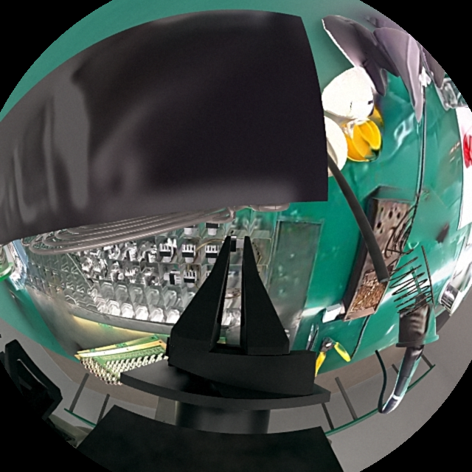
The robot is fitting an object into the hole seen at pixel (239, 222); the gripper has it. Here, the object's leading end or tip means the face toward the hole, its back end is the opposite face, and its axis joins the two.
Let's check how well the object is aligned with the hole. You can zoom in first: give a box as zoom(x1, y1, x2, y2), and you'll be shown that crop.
zoom(180, 180, 280, 280)
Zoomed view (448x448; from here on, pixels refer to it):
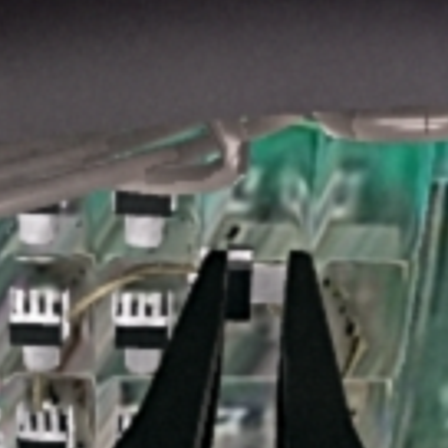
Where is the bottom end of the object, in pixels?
(239, 270)
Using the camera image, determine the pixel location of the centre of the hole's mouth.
(264, 189)
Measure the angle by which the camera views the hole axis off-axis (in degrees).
15°
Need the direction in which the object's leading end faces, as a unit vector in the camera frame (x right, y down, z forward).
[0.03, -0.41, 0.91]
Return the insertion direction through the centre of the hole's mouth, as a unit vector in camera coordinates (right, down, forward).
[-0.06, -0.32, 0.94]
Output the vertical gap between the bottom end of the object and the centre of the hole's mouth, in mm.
4 mm
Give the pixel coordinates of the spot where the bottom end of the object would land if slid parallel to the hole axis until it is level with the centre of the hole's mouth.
(238, 263)
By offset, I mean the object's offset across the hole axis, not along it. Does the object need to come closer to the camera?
Yes.
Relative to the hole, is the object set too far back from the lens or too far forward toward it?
Too far back from the lens, 12 mm.
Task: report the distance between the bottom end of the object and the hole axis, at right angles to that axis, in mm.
14 mm
